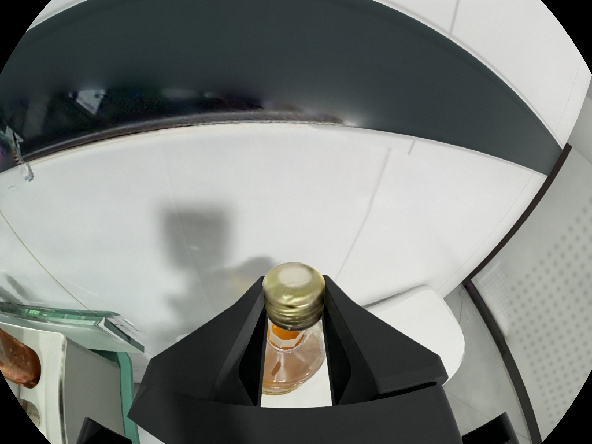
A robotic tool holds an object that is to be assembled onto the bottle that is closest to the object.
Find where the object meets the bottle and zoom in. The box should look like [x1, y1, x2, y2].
[240, 270, 350, 380]
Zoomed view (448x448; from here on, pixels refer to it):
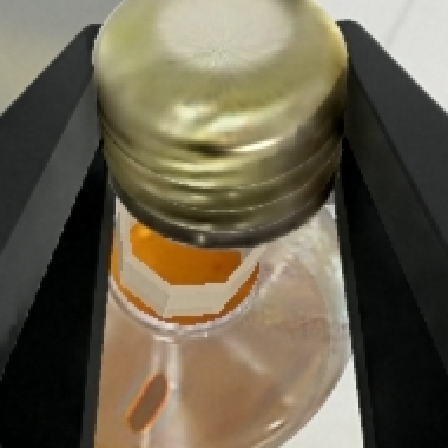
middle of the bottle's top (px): x=192, y=227
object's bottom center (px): x=223, y=149
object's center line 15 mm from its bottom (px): x=223, y=71
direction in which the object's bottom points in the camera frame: [-0.01, 0.83, 0.55]
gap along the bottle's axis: 34.1 mm
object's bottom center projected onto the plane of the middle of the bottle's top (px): x=194, y=237
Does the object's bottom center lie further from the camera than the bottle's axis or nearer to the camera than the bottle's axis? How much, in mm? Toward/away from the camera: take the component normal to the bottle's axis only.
nearer, 1.5 mm
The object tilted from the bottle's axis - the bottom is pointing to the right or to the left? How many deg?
right, 10°
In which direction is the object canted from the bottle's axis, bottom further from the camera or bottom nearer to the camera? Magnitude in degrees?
nearer, 9°
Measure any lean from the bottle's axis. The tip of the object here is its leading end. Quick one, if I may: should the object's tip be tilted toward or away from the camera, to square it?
Away
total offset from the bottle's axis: 1.7 mm
